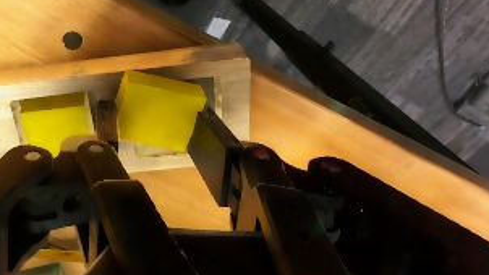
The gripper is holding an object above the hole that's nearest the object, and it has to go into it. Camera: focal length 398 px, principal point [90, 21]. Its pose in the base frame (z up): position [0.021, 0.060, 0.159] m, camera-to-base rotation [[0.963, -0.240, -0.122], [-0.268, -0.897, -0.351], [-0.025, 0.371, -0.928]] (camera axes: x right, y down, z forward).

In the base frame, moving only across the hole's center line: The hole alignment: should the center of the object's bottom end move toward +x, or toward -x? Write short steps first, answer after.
Move to the right ≈ 7.6 mm, along [1.00, 0.00, 0.00]
Move further from the camera ≈ 12.4 mm, along [0.00, -1.00, 0.00]
x: 7.6 × 1.0 + 12.4 × 0.0 = 7.6 mm
Final answer: +x
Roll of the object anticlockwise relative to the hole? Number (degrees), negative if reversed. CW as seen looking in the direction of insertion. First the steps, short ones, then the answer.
Across its leading end, its midline runs from [116, 95] to [190, 111]
Matched to the hole, that would run from [114, 108] to [192, 98]
So it's rolled about 22° clockwise
Final answer: -22
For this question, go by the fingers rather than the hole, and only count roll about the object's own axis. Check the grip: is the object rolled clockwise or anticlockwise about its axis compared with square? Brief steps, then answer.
Across its leading end, its midline runs from [116, 95] to [190, 111]
Square in the fingers, that would run from [114, 102] to [191, 105]
So it's rolled about 11° clockwise
Final answer: Clockwise
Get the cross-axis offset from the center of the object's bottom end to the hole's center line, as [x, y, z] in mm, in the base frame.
[7.7, -12.4, 0.0]
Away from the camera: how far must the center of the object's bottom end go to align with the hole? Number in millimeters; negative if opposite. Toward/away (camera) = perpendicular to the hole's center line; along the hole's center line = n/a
12.4
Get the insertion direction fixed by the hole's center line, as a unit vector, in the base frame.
[0.00, 0.00, -1.00]
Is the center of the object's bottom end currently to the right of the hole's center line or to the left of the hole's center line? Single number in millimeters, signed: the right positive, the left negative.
-7.6
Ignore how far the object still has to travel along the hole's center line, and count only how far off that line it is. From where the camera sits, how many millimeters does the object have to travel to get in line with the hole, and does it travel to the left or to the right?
7.6 mm, to the right
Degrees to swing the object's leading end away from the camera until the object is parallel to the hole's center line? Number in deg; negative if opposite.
-1
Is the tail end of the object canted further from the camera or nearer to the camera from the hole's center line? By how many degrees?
1° nearer
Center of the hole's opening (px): [175, 118]
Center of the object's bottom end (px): [153, 103]
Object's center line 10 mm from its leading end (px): [157, 117]
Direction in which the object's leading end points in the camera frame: [0.00, -0.34, 0.94]
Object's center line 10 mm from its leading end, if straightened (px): [156, 118]
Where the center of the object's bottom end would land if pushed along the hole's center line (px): [152, 99]
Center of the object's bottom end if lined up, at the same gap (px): [177, 123]
